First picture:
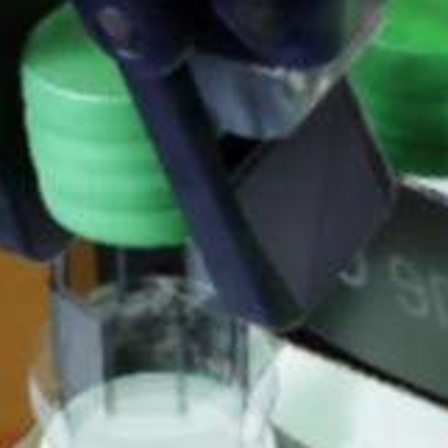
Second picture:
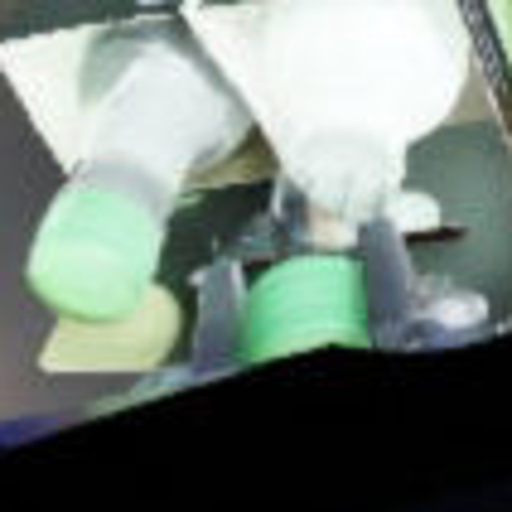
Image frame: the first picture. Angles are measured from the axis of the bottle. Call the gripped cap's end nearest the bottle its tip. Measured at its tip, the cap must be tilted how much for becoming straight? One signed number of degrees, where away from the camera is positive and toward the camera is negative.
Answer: +11°

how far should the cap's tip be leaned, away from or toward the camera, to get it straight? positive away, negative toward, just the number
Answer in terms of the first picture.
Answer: +11°

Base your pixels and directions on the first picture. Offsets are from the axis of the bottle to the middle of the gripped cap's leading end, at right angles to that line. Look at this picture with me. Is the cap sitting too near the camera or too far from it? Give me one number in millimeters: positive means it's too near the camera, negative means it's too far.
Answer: -1 mm

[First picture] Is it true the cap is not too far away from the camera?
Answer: No

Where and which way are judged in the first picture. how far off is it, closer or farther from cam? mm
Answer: farther, 1 mm

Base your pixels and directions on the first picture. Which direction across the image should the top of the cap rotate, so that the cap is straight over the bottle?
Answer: Right

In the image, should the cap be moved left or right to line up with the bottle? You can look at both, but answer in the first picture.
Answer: Left
